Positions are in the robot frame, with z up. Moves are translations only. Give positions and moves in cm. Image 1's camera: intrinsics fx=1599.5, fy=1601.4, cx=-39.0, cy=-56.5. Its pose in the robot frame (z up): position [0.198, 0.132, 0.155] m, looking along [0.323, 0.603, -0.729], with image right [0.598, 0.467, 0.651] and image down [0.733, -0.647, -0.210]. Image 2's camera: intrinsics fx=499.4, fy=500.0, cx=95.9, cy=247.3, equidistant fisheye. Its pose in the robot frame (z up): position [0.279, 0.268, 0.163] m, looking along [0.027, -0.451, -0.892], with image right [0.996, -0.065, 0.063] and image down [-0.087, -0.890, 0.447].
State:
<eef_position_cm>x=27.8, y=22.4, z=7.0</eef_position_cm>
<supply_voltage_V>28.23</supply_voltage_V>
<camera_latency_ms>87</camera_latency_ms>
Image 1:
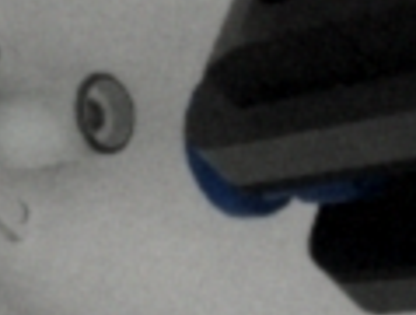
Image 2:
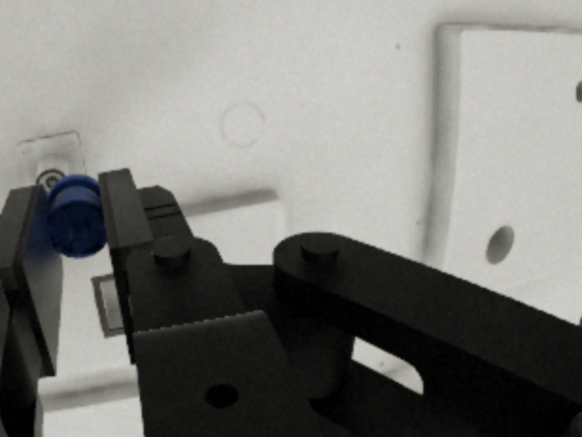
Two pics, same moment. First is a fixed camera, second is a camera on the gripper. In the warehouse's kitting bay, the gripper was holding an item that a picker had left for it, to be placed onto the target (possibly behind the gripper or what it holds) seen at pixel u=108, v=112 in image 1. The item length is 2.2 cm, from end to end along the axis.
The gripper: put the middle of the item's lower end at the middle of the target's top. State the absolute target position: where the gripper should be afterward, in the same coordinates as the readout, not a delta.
x=27.2, y=22.5, z=5.8
